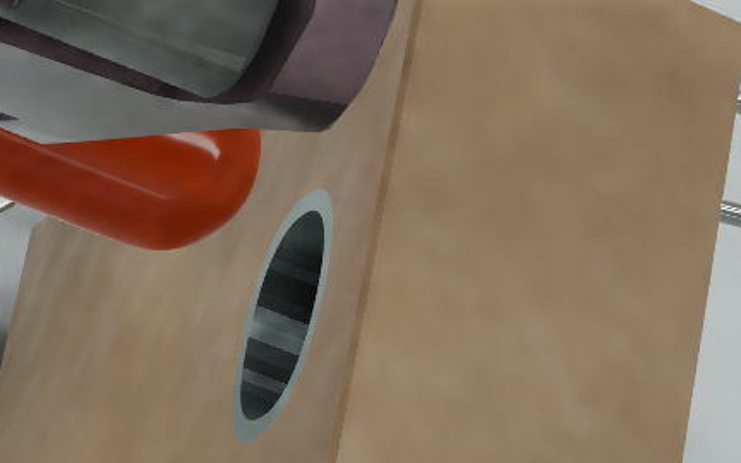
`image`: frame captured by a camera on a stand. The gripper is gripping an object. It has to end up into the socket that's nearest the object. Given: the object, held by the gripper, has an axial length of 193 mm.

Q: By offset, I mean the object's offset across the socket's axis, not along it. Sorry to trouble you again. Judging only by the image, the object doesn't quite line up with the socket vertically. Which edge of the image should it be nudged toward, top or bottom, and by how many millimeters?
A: Bottom, 9.6 mm
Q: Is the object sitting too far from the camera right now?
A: No
